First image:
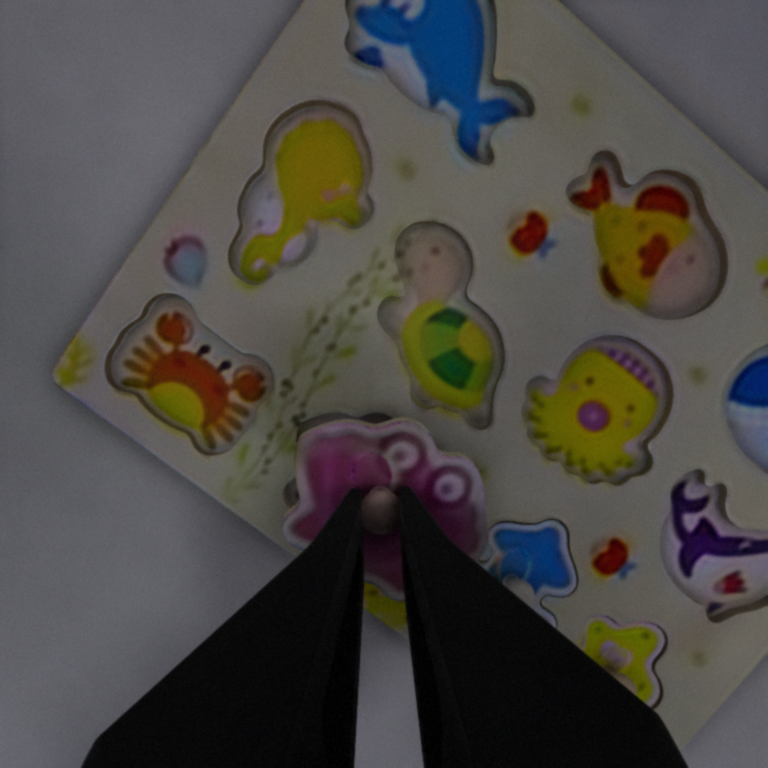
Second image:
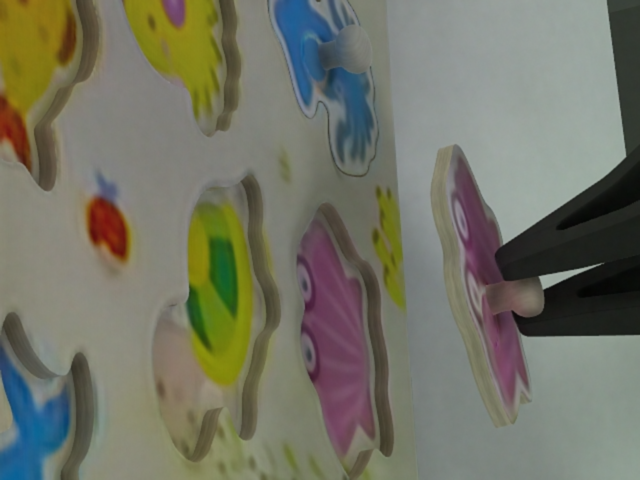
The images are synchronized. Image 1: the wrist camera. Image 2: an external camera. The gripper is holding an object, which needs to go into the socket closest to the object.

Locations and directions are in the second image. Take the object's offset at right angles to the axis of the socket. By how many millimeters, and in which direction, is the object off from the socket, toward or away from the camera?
8 mm toward the camera
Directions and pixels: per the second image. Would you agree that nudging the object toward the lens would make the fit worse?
Yes
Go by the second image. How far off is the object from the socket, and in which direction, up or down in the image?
6 mm up
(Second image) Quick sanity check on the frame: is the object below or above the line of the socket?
Above
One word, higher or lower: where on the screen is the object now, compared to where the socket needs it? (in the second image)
higher
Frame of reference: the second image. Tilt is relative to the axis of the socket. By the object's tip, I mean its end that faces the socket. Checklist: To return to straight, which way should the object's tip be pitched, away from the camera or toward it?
The tip should be pitched 5° away from the camera.
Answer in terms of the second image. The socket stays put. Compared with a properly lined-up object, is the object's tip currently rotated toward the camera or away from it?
The tip is rotated 5° toward the camera.
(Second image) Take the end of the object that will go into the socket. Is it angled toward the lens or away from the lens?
Toward the lens
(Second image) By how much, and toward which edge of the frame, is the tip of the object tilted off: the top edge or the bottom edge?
3° toward the bottom edge
